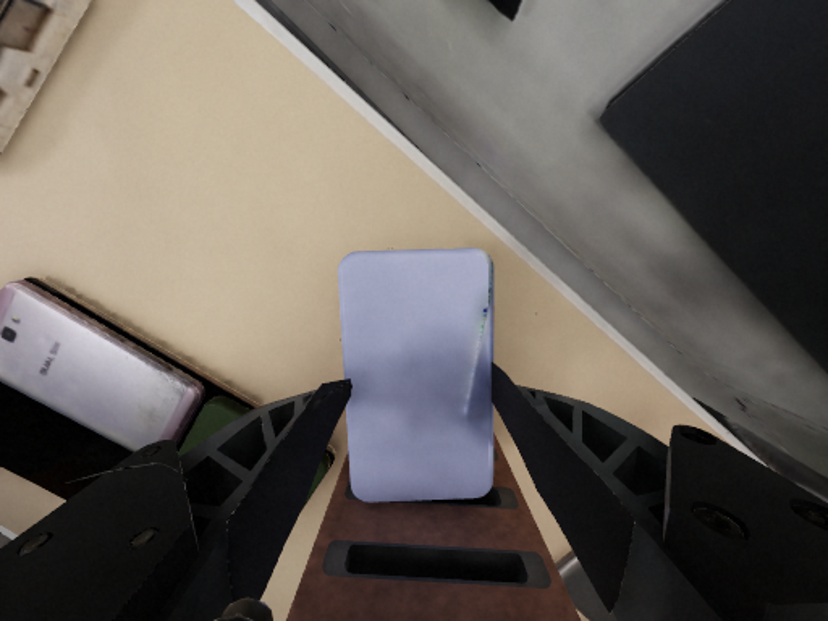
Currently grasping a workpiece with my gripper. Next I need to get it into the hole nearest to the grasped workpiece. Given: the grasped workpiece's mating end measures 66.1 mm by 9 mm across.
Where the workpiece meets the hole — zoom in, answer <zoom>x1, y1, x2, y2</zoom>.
<zoom>170, 140, 650, 620</zoom>
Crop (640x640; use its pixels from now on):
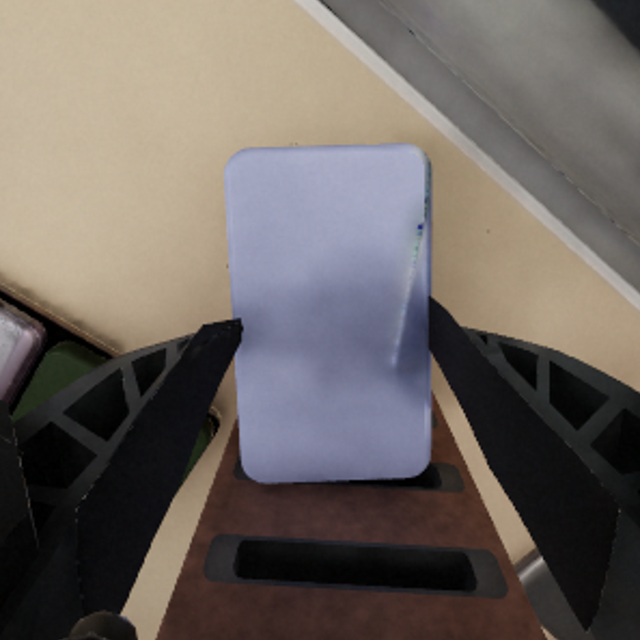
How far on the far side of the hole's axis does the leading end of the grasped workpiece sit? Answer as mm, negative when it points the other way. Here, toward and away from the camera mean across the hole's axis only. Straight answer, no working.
-4.5
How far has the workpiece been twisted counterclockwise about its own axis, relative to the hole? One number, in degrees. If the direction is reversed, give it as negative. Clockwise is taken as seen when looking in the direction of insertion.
1
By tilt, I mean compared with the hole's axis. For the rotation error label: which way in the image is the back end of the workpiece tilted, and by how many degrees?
Left, 5°
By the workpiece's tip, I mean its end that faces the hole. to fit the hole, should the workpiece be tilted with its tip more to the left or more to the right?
left
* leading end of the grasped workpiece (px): (336, 474)
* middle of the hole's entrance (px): (348, 471)
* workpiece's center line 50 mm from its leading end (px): (332, 339)
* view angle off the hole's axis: 47 degrees
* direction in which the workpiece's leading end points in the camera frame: [0.03, 0.99, 0.11]
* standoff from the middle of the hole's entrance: 2.3 mm
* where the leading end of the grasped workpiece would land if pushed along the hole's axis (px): (335, 480)
